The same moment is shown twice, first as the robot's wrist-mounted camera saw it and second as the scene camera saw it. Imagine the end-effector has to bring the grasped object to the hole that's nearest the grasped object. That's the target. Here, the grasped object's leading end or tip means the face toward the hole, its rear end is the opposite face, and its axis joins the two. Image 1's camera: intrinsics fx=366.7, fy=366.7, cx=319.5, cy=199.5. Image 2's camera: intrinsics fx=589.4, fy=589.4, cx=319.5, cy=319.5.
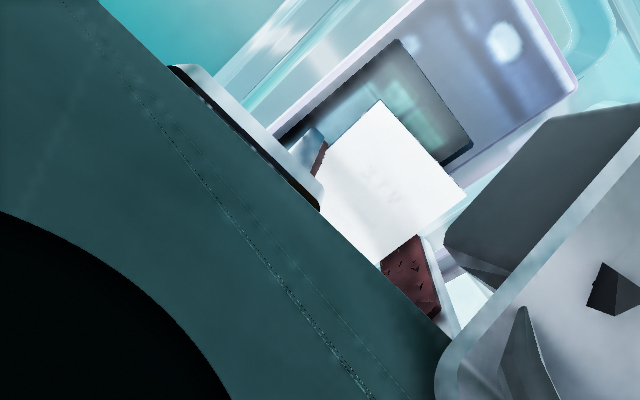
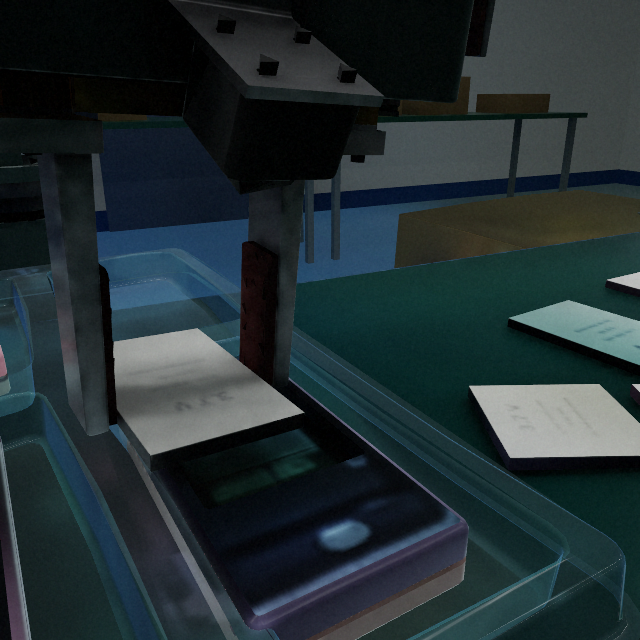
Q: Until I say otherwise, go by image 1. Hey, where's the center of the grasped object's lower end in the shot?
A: (346, 210)
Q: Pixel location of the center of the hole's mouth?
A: (352, 159)
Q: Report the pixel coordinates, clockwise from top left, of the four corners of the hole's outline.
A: (239, 171), (397, 34), (476, 145), (318, 252)
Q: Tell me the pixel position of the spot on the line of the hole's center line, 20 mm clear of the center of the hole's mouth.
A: (351, 182)
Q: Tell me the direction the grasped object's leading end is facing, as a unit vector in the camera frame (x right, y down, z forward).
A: [0.12, -0.37, 0.92]
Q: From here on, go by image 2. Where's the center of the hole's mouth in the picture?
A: (235, 417)
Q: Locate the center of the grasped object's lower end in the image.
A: (179, 392)
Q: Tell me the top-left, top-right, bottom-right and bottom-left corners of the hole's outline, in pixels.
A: (126, 387), (253, 357), (368, 453), (205, 512)
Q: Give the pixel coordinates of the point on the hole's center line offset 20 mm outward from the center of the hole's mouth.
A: (231, 353)
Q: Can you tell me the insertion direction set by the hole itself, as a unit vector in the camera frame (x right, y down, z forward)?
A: [0.00, 0.94, 0.35]
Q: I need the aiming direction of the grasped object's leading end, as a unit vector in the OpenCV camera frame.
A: [-0.07, 0.94, 0.34]
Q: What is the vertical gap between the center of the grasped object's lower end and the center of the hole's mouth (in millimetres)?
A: 6 mm
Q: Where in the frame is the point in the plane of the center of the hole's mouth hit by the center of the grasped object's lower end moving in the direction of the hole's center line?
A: (181, 410)
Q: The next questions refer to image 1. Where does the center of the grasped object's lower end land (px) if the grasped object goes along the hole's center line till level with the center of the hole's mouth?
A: (347, 202)
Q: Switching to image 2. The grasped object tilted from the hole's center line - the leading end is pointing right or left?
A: Left
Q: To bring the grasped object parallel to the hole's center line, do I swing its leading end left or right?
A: Right
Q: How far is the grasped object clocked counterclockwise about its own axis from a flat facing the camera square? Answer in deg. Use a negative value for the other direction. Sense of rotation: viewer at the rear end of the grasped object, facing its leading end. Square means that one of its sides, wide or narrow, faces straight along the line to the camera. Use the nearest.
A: +23
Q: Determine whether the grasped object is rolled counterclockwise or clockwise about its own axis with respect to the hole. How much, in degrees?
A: Counterclockwise, 4 degrees
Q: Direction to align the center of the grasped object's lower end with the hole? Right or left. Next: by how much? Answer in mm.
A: Right, 15 mm
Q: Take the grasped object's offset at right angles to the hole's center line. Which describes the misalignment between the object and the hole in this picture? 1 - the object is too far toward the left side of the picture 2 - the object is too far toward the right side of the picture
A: 1
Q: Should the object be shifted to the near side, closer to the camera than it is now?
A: Yes
